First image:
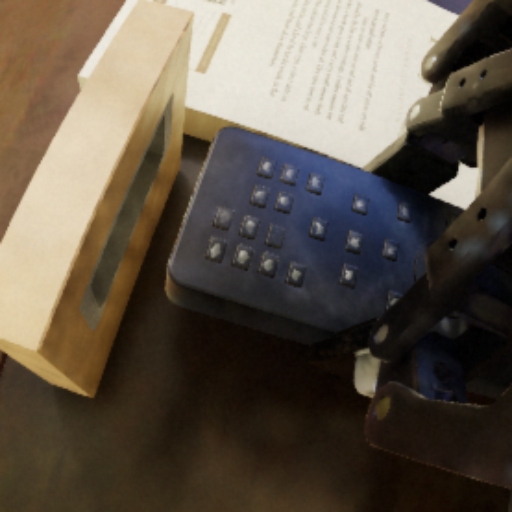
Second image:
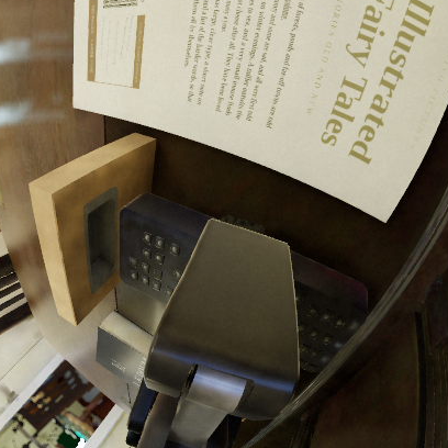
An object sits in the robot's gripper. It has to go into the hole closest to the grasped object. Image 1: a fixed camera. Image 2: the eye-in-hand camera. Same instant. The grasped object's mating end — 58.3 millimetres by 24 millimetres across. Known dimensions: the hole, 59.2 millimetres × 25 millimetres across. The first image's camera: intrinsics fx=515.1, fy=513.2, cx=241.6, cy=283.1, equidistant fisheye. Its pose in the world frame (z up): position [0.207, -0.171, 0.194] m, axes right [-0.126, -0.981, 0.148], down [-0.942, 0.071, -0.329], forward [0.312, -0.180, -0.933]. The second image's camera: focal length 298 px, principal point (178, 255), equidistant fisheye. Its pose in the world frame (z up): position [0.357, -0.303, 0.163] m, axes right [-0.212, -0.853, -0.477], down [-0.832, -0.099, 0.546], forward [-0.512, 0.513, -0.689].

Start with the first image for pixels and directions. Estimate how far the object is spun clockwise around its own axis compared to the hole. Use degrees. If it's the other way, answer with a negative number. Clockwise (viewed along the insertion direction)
1
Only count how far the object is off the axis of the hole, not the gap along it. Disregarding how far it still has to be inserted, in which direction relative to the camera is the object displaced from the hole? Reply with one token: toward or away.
away
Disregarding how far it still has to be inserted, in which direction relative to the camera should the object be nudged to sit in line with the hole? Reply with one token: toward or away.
toward
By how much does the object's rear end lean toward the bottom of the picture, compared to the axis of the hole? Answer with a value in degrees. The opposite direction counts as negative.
0
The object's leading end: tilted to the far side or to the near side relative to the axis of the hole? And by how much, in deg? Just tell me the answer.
Near side, 1°
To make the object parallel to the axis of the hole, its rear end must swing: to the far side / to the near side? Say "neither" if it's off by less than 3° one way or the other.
neither
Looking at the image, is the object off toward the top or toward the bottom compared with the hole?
It's off toward the top of the image.
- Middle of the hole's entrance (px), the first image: (131, 210)
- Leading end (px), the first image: (189, 209)
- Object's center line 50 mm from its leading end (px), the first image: (338, 257)
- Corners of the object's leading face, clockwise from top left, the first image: (218, 124), (210, 161), (162, 297), (164, 273)
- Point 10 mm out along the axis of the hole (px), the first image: (162, 219)
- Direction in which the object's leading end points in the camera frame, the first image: [-0.95, -0.30, -0.07]
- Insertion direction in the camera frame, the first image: [-0.95, -0.30, -0.04]
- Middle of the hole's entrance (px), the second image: (102, 244)
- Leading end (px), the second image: (129, 237)
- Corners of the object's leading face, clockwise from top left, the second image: (118, 208), (141, 191), (137, 260), (118, 279)
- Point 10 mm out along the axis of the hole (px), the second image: (115, 250)
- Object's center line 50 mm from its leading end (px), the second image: (204, 271)
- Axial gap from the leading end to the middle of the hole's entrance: 15.8 mm
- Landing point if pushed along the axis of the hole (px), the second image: (108, 227)
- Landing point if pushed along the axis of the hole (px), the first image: (142, 195)
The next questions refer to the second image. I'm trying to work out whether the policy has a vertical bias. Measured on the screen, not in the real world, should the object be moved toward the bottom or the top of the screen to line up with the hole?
Bottom
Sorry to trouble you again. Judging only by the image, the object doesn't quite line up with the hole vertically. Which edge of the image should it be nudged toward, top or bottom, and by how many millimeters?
Bottom, 10.9 mm
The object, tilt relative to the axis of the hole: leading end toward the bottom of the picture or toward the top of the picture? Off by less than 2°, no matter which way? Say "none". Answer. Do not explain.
none
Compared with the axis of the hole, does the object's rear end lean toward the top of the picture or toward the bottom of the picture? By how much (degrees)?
Up, 1°
